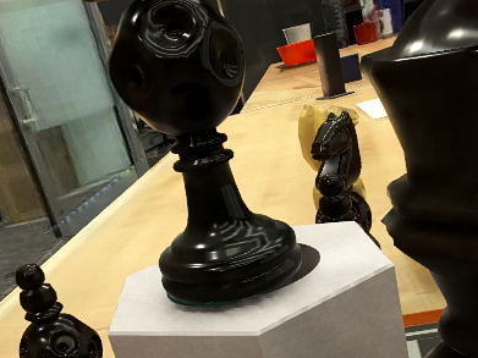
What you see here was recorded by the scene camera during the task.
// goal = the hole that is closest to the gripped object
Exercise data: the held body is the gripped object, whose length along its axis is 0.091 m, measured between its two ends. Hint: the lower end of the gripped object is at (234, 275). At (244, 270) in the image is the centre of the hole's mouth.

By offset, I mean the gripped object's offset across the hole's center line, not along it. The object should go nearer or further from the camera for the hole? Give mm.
Further, 6 mm.
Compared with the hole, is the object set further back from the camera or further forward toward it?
Further forward
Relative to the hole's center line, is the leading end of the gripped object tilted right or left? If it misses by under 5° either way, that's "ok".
ok
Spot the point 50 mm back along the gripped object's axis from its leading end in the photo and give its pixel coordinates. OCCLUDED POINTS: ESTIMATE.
(171, 41)
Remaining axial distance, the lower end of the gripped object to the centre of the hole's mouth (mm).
2 mm
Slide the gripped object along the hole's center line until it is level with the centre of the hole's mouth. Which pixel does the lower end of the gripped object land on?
(235, 282)
